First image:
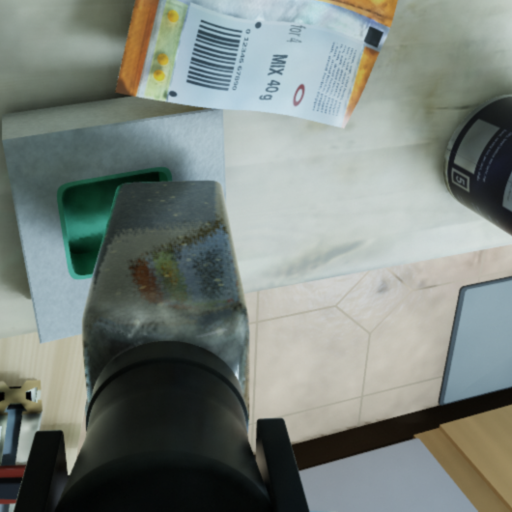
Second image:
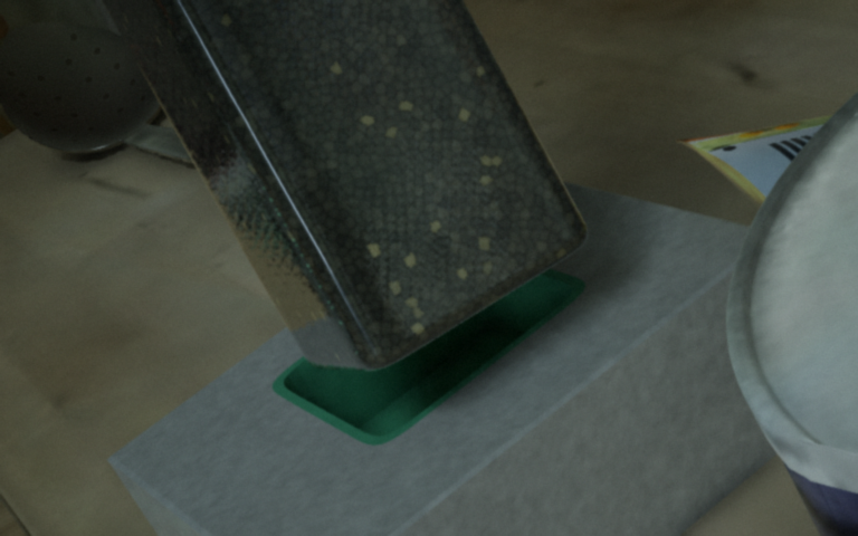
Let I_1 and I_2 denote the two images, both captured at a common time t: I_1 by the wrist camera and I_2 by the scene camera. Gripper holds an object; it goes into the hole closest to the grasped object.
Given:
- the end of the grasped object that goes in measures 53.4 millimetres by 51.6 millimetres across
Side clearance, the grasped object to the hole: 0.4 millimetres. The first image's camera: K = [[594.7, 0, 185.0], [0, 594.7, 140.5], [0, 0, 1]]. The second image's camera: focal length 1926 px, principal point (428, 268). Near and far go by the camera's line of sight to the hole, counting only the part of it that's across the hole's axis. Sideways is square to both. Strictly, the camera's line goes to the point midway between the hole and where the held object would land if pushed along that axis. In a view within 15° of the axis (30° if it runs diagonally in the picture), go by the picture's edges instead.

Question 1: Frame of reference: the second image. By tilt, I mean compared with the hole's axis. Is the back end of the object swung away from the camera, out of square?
Yes

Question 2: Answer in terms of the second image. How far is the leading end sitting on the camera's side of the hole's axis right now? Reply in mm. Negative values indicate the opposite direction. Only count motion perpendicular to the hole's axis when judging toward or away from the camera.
23

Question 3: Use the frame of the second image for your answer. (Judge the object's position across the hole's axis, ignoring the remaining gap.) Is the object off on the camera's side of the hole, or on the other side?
the camera's side

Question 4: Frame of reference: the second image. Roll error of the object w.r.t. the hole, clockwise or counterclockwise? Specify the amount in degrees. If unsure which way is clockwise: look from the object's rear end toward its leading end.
2° clockwise

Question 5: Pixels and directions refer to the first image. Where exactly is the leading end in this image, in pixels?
(170, 227)

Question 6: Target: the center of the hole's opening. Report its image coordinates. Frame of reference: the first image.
(119, 224)

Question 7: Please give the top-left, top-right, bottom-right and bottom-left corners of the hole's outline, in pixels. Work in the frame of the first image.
(60, 187), (167, 169), (173, 256), (73, 277)

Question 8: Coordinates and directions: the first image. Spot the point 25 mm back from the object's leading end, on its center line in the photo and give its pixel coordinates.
(170, 250)

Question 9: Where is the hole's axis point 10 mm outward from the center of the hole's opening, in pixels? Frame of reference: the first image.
(123, 233)

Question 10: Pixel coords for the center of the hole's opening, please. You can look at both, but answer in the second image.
(422, 337)

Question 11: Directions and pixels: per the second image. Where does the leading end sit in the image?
(448, 309)

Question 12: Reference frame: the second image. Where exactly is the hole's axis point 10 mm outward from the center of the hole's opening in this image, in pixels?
(400, 299)

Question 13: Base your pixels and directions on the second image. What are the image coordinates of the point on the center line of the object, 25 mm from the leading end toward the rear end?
(386, 199)

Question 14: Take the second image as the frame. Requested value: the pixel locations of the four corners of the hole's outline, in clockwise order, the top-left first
(274, 382), (457, 247), (582, 288), (382, 442)

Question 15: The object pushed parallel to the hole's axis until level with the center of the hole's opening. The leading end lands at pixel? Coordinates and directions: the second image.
(476, 360)

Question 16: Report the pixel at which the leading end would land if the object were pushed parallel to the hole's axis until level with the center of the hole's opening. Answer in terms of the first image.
(164, 215)

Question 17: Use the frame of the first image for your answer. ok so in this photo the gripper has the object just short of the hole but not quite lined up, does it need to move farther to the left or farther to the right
farther to the left

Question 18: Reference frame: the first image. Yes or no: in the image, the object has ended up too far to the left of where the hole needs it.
No
